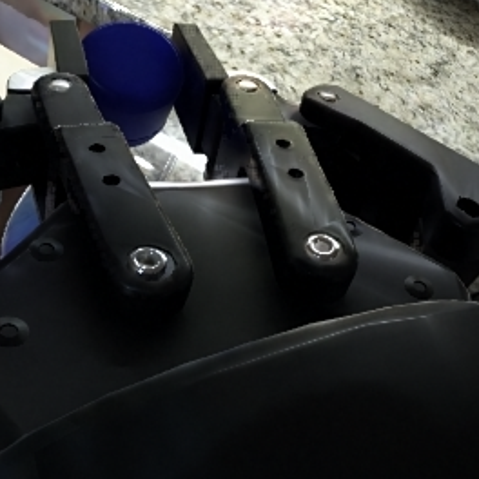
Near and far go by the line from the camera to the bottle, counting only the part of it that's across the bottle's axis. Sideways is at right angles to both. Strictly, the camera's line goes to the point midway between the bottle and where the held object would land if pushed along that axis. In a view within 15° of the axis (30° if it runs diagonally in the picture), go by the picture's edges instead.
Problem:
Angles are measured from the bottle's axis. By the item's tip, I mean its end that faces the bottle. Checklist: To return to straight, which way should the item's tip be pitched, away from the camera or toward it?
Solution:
The tip should be pitched 12° toward the camera.

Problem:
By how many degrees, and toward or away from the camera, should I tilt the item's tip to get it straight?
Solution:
12 degrees, toward the camera.

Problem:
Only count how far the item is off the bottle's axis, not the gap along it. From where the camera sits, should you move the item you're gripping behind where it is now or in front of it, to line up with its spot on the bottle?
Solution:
In front

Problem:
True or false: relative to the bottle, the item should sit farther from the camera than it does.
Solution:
False

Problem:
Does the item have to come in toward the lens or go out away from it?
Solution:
in

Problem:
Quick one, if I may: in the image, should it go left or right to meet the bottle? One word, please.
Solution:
right
